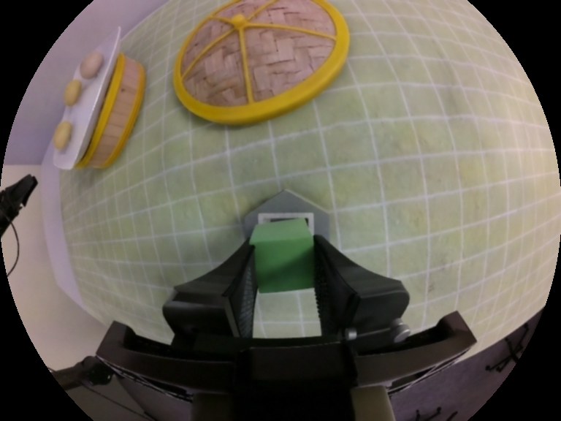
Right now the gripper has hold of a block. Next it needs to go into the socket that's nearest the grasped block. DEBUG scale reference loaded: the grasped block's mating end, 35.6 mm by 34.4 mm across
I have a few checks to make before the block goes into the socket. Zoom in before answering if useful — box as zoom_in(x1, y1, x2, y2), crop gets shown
zoom_in(240, 190, 340, 290)
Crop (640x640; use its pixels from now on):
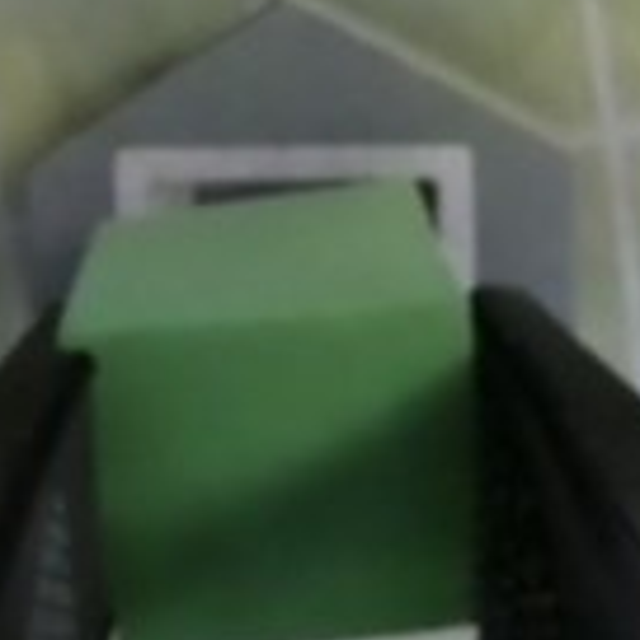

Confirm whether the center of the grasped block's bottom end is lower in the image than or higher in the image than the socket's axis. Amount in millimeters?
2 mm higher

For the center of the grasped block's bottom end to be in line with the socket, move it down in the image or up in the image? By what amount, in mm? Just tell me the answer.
2 mm down
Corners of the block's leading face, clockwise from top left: (92, 216), (414, 173), (442, 448), (145, 487)
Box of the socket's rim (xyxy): [141, 177, 443, 461]
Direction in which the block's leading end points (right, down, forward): [-0.02, -0.23, 0.97]
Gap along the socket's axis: 16 mm

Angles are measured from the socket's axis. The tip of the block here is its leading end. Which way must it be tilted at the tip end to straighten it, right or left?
right

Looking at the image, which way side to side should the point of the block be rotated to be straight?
Right

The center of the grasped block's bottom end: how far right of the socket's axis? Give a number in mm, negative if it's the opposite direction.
1

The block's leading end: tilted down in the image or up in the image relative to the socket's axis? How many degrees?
7° up

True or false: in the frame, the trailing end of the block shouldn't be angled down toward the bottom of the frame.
True
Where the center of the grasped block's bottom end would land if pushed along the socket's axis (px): (301, 306)

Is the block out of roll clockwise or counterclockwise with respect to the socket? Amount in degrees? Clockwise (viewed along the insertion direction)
5° counterclockwise

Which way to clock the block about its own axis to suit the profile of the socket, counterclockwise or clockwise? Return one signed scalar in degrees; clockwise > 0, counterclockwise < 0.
5
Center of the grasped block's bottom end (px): (273, 340)

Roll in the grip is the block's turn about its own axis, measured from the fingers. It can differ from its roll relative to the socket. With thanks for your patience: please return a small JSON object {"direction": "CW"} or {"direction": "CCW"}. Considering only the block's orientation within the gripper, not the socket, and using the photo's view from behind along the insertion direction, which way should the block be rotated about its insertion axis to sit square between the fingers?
{"direction": "CW"}

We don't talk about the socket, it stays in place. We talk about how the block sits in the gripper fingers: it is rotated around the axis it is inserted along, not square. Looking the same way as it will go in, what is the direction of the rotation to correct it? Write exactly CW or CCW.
CW
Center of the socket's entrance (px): (292, 322)
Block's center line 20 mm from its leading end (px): (279, 419)
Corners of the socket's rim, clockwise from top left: (141, 180), (440, 177), (443, 461), (156, 450)
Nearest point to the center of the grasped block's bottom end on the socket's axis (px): (263, 357)
